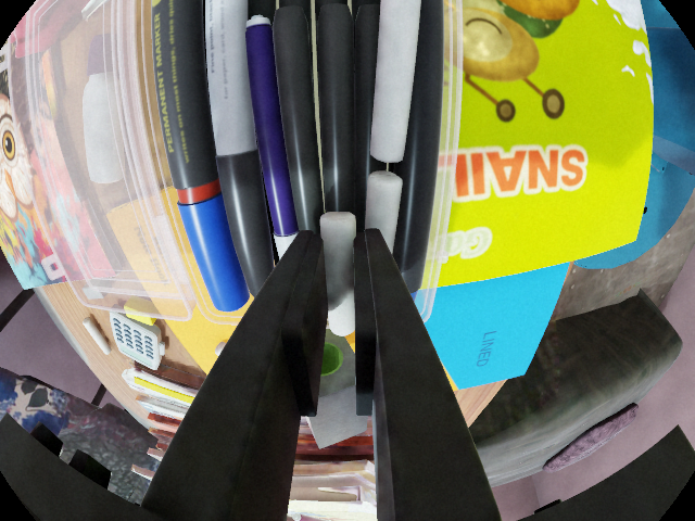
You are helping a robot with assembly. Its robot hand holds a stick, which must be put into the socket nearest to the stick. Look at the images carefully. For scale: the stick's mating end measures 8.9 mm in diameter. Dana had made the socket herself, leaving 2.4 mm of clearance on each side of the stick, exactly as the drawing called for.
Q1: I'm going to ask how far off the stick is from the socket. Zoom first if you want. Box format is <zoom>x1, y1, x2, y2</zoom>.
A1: <zoom>240, 230, 410, 400</zoom>
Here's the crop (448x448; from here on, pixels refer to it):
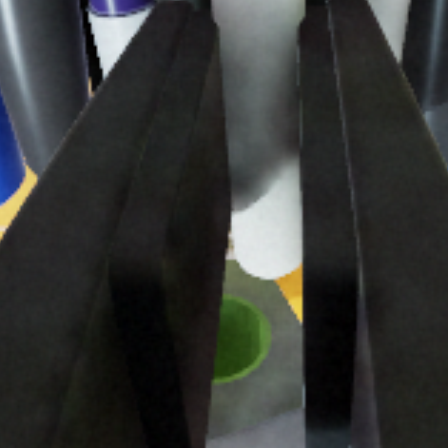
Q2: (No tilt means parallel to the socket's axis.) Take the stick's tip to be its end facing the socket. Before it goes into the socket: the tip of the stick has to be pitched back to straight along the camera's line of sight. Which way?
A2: Away from the lens
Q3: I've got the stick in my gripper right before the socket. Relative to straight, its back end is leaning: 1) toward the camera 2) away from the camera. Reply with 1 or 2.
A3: 2
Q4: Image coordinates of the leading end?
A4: [270, 259]
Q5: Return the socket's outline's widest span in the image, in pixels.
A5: 102 px
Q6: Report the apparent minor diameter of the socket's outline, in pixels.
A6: 80 px
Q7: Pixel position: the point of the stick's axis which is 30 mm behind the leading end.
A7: [259, 21]
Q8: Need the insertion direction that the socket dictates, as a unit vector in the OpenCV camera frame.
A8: [0.02, 0.84, 0.55]
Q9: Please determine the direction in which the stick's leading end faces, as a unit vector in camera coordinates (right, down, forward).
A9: [0.03, 0.90, 0.44]
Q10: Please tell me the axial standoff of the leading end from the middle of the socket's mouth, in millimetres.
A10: 15.1 mm
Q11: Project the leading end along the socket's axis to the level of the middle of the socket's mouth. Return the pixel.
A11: [274, 335]
